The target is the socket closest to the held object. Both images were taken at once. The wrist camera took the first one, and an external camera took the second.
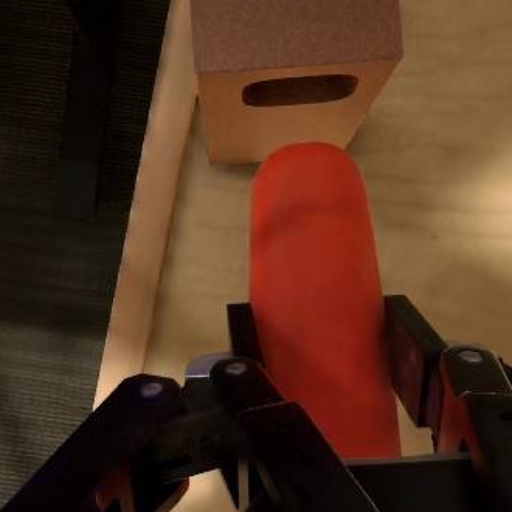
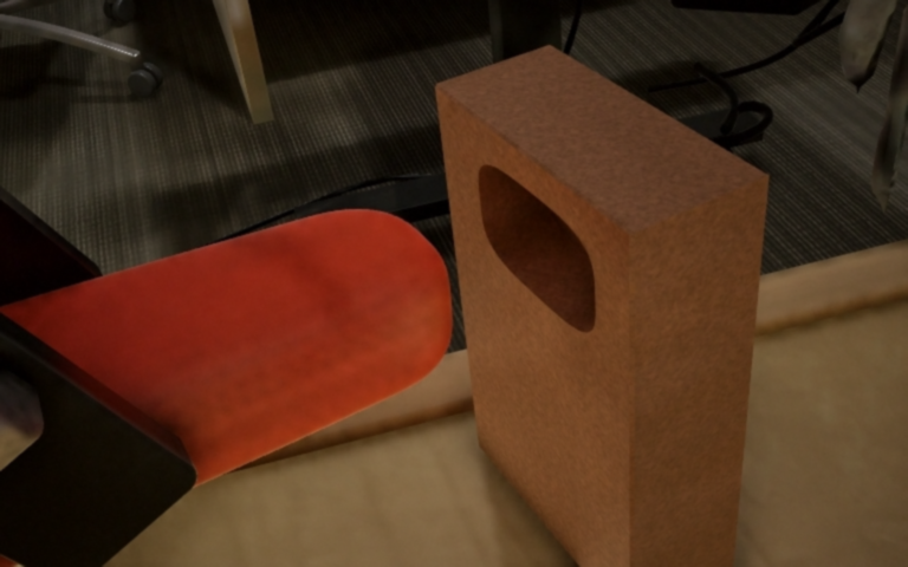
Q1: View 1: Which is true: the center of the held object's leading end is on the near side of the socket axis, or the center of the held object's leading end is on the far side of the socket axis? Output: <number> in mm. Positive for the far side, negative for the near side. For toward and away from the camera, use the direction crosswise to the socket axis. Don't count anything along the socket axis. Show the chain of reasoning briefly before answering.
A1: View 1: leading end at [303, 147], socket at [299, 91]
View 2: leading end at [434, 271], socket at [533, 246]
Let g be the gap along the axis, d the offset away from view 1's camera, and s the offset to the right in view 1
s ≈ 0.1 mm
In view 1 it looks 16.0 mm out along the axis: 0.93 g + 0.37 d = 16.0
In view 2 it looks -2.3 mm across the axis (down is positive): 0.85 d + 0.52 s = -2.3
Solving: g = 18.3 mm, d = -2.8 mm
Final answer: -2.8
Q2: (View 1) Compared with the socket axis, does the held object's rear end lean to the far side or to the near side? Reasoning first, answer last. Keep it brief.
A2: If it were straight, the held object would be seen about 73° from end-on
It's seen about 70° from end-on
Its rear end leans 73 - 70 = 3° to the near side, so its leading end points to the far side
Final answer: Near side
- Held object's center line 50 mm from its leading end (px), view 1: [314, 310]
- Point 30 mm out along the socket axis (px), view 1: [305, 187]
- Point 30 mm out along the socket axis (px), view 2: [372, 313]
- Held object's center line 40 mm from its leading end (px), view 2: [192, 358]
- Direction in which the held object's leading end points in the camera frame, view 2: [0.88, -0.32, 0.36]
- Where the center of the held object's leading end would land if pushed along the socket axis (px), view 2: [531, 231]
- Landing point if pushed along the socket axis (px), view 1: [299, 88]
